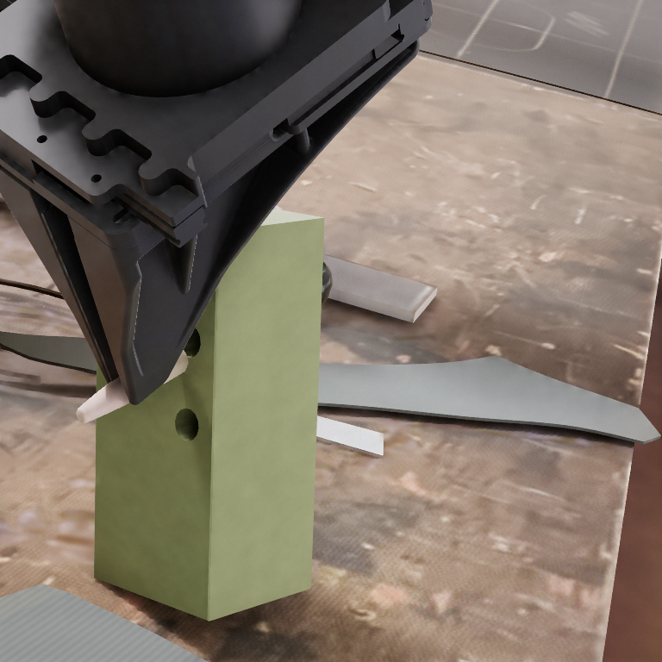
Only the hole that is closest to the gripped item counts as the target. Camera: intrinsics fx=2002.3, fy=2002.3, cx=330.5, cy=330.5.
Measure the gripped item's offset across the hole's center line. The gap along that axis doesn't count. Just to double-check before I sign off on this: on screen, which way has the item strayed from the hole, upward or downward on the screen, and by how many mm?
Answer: Downward, 3.5 mm

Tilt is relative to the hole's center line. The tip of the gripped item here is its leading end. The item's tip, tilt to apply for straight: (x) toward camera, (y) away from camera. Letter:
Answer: y

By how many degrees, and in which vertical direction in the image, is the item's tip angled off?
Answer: 18° up

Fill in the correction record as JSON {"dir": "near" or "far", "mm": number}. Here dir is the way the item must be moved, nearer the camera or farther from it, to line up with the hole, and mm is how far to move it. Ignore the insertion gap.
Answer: {"dir": "near", "mm": 2.1}

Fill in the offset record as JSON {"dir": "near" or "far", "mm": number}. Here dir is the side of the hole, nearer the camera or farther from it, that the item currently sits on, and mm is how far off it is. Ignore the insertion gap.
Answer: {"dir": "far", "mm": 2.1}

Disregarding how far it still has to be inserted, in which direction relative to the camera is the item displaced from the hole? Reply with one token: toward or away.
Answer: away
